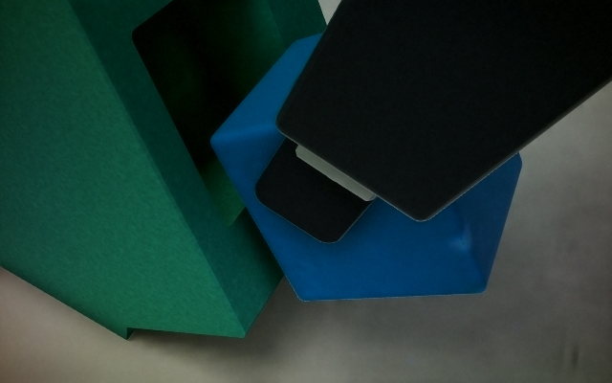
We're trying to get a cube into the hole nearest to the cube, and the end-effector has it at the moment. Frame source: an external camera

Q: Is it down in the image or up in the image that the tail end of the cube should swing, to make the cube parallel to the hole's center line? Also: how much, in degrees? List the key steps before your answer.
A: Leading end at [295, 167]
10 mm back along its center line: [327, 162]
If it were straight, that would be at [328, 165]
The difference has a component of 3.4 px up in the image
At about 3.94 px/mm, that's 3.4 / 3.94 = 0.9 mm
Its tail end leans asin(0.9 / 10) = 5° that way, so its leading end points down in the image
Answer: 5 deg down
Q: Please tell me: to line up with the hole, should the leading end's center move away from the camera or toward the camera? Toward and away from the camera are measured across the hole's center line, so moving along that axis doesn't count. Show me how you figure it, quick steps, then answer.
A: Leading end at [295, 167], hole at [236, 83]
Gap along the axis ≈ 5.2 mm
Pushed straight in, it lands at [279, 168]
Its miss has a component of 32.7 px away from the camera
Scale that way ≈ 2.27 px/mm
Offset = 32.7 / 2.27 = 14.4 mm
Answer: toward
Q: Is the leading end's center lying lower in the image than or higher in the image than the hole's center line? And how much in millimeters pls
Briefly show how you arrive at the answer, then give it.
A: Leading end at [295, 167], hole at [236, 83]
Gap along the axis ≈ 5.2 mm
Pushed straight in, it lands at [279, 168]
Its miss has a component of 89.1 px down in the image
Scale that way ≈ 3.94 px/mm
Offset = 89.1 / 3.94 = 22.6 mm
Answer: 22.6 mm lower
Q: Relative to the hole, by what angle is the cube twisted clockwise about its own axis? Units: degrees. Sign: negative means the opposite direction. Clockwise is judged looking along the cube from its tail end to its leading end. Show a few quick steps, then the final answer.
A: Across its leading end, its midline runs from [252, 85] to [333, 240]
Matched to the hole, that would run from [253, 84] to [333, 241]
So it's rolled about 1° counterclockwise
Answer: -1
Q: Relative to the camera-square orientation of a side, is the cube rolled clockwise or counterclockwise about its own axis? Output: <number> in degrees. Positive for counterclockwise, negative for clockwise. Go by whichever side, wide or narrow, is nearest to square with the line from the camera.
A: 30
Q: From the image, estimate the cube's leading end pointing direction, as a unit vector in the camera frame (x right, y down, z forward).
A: [-0.83, 0.12, 0.55]
